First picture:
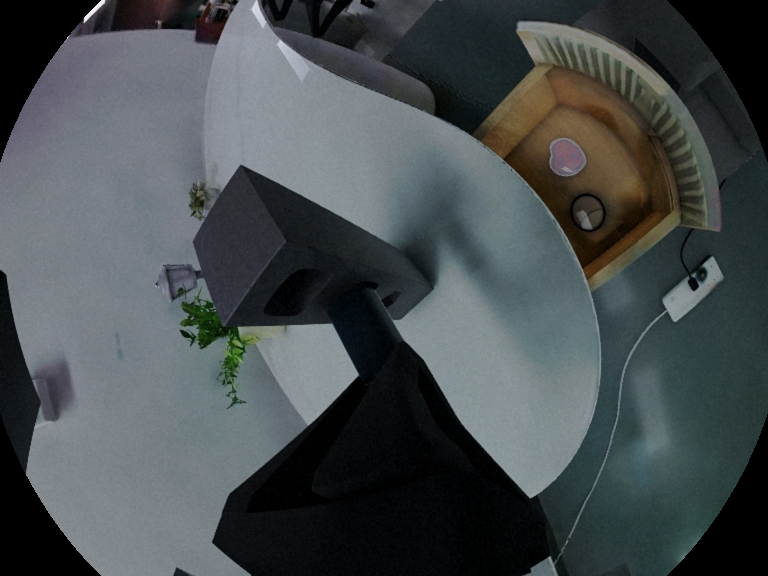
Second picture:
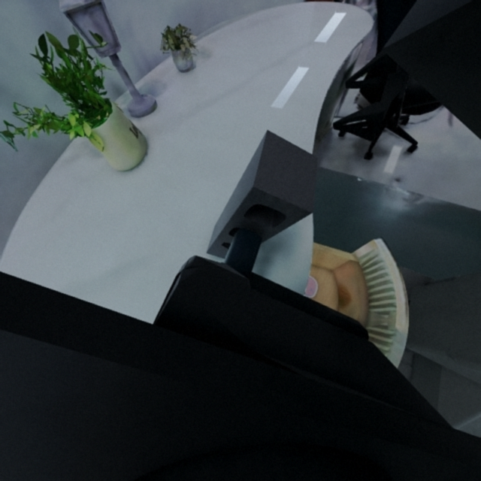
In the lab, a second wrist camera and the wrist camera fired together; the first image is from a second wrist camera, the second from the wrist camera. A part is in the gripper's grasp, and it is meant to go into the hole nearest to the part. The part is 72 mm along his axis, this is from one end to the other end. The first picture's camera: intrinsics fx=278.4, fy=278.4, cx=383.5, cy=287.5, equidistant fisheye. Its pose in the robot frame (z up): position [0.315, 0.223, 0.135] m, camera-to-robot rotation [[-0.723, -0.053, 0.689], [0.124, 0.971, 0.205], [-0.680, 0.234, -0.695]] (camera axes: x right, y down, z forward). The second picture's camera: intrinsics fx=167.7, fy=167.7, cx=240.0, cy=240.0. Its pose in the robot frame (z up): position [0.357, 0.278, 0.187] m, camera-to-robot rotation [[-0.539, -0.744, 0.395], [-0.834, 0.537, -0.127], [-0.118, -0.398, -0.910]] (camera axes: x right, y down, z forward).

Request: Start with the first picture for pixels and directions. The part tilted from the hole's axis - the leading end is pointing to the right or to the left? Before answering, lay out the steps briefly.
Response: Leading end at (350, 301)
30 mm back along its center line: (382, 360)
If it were straight, that would be at (390, 354)
The difference has a component of 9.4 px to the left
At about 2.38 px/mm, that's 9.4 / 2.38 = 3.9 mm
Its rear end leans asin(3.9 / 30) = 7° that way, so its leading end points to the right
Answer: Right
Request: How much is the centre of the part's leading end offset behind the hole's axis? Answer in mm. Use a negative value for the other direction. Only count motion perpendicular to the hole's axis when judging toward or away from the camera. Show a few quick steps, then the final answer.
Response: The first picture: leading end at (350, 301), hole at (353, 299)
The second picture: leading end at (249, 236), hole at (243, 235)
Let g be the gap along the axis, d the offset away from the first picture's camera, and s the offset to the right in the first picture
s ≈ -1.7 mm
In the first picture it looks -0.4 mm out along the axis: 0.93 g + 0.36 d = -0.4
In the second picture it looks 4.3 mm across the axis (right is positive): -0.62 d + 0.78 s = 4.3
Solving: g = 3.1 mm, d = -9.1 mm
Answer: -9.1
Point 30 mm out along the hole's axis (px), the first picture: (390, 349)
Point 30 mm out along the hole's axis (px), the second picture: (235, 267)
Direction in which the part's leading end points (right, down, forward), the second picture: [0.33, -0.84, 0.42]
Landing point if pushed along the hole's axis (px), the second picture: (249, 232)
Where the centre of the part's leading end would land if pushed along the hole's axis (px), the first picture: (346, 295)
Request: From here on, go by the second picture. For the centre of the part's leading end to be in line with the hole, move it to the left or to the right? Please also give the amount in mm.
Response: Left, 4.5 mm
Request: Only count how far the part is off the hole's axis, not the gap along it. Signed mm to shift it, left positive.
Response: 4.5 mm
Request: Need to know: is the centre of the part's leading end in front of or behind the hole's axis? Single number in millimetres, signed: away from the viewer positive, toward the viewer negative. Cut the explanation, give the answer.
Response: -8.2
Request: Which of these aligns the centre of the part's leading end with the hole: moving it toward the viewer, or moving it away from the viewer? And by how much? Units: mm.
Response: Away, 8.2 mm
